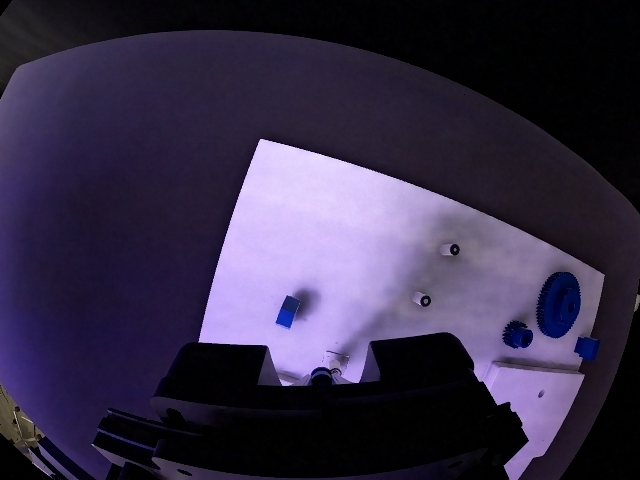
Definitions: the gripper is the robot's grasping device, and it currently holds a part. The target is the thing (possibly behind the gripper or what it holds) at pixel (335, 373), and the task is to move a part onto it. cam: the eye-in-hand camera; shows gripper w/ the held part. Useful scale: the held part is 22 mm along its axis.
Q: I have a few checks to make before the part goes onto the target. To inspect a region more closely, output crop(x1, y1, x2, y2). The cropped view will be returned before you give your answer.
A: crop(280, 310, 380, 410)
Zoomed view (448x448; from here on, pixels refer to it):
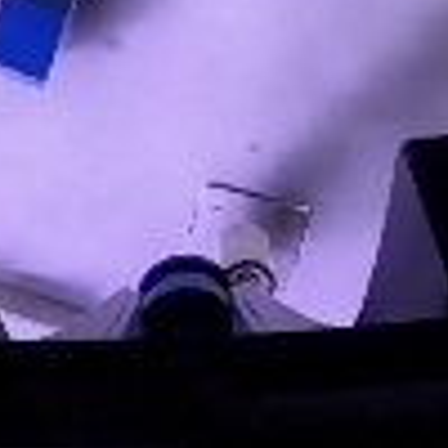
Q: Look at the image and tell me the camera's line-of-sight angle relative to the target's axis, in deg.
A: 26
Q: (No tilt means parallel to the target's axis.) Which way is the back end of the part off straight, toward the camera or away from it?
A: Toward the camera, by 8°.
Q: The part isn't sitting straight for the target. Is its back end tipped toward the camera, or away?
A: Toward
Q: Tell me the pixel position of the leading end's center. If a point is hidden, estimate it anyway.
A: (186, 300)
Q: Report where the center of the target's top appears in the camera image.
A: (247, 286)
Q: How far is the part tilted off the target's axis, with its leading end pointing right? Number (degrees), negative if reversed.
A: -2
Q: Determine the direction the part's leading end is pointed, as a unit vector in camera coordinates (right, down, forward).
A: [-0.02, 0.18, 0.98]
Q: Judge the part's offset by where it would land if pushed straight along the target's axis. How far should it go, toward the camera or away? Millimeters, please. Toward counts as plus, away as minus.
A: -1.7 mm
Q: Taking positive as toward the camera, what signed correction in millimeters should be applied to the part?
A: -1.7 mm
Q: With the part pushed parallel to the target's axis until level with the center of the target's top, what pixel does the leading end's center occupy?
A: (186, 279)
